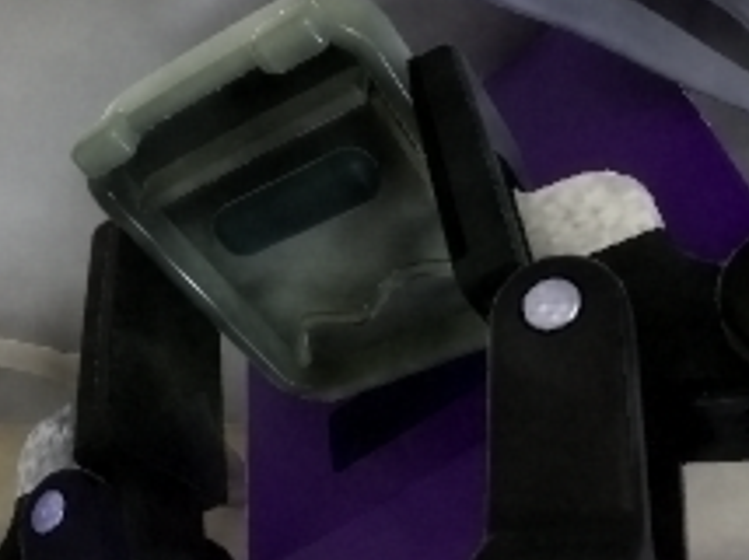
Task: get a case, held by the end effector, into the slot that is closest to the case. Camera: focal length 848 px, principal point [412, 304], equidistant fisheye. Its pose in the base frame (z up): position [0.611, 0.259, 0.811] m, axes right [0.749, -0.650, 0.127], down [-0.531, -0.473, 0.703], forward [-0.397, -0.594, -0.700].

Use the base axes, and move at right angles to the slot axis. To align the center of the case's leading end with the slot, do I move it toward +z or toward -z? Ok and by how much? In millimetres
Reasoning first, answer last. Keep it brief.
Move toward the bottom of the picture ≈ 3.5 mm, along [-0.84, 0.00, 0.54]
Move away from the viewer ≈ -1.8 mm, along [-0.54, 0.00, -0.84]
z: 3.5 × 0.54 + -1.8 × -0.84 = 3.4 mm
=> +z, 3.4 mm
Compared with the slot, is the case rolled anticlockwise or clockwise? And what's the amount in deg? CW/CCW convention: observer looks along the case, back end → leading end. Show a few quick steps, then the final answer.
Across its leading end, its midline runs from [330, 382] to [526, 308]
Matched to the slot, that would run from [330, 389] to [524, 301]
So it's rolled about 5° clockwise
=> clockwise, 5°
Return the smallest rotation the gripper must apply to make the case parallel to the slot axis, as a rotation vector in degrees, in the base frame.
[4, 0, 13]
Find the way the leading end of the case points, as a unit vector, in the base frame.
[-0.22, -0.97, 0.08]
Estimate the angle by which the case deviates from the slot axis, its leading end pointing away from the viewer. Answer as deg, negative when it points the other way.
3
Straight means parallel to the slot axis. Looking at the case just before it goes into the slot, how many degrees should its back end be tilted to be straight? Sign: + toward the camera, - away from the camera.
-3°
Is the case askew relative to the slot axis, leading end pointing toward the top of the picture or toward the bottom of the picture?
down
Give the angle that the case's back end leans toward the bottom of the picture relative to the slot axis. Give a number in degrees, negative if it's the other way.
-13
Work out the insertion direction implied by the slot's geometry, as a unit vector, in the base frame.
[0.00, -1.00, 0.00]
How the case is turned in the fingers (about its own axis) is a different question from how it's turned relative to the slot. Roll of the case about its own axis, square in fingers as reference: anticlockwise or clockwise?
clockwise
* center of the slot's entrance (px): [431, 379]
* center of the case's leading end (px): [424, 347]
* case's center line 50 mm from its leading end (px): [228, 95]
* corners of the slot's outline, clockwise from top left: [327, 415], [538, 274], [558, 334], [332, 476]
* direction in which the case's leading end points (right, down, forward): [0.48, 0.63, 0.61]
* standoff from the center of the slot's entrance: 3.2 mm
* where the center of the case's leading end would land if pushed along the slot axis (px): [437, 356]
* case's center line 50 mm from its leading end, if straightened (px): [158, 162]
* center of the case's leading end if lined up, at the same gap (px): [417, 370]
